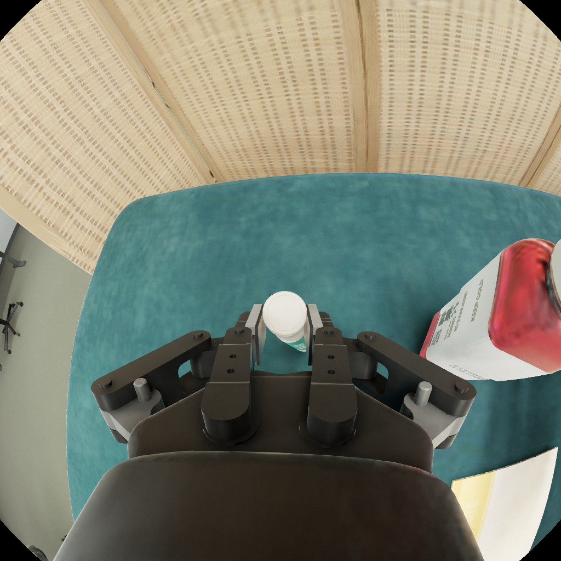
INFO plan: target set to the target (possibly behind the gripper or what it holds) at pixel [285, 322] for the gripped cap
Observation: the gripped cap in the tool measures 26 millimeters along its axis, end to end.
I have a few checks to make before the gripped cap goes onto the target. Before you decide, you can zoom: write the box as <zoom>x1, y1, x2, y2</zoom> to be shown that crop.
<zoom>230, 280, 330, 380</zoom>
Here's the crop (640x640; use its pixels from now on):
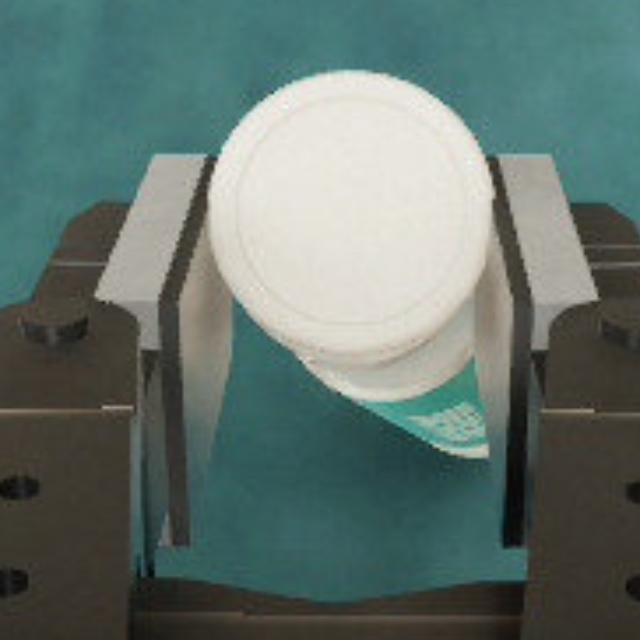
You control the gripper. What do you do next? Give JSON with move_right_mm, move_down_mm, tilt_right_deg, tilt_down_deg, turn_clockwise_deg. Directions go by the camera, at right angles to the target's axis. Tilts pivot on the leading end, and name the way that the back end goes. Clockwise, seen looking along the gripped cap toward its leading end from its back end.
{"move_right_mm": -0.2, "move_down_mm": 1.8, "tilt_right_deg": -13, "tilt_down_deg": -7, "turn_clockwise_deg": 0}
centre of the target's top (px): [357, 268]
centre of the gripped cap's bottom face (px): [351, 243]
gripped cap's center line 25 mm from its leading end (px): [351, 211]
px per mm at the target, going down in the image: 9.3
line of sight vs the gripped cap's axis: 6°
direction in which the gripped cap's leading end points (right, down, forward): [0.02, 0.26, 0.97]
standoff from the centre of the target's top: 3.8 mm
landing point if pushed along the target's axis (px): [359, 251]
